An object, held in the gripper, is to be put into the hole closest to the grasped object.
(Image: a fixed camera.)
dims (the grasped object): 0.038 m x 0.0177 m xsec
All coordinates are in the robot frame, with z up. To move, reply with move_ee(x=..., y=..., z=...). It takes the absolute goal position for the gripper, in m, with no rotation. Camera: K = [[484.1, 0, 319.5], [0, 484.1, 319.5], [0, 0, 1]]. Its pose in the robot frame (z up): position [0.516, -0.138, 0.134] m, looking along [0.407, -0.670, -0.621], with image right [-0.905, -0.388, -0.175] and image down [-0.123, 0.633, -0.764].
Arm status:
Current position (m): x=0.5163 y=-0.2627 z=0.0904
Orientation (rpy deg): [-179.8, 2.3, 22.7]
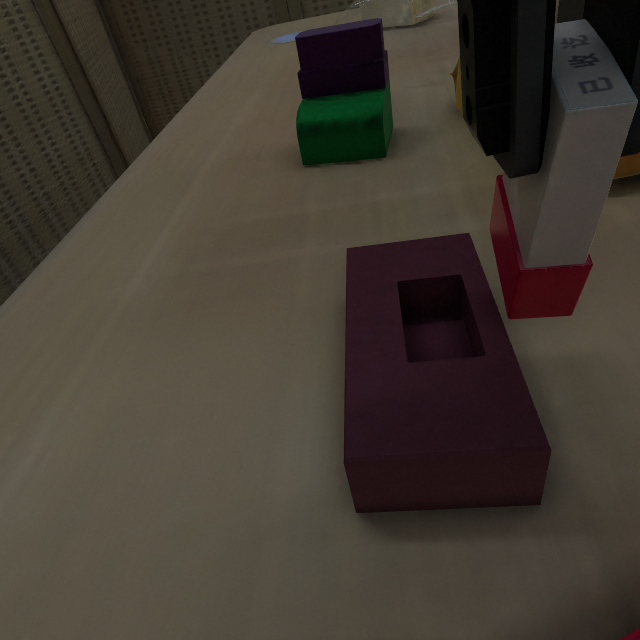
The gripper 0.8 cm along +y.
move_ee(x=0.5163, y=-0.2547, z=0.0904)
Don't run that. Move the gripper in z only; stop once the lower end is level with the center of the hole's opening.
move_ee(x=0.5163, y=-0.2627, z=0.0746)
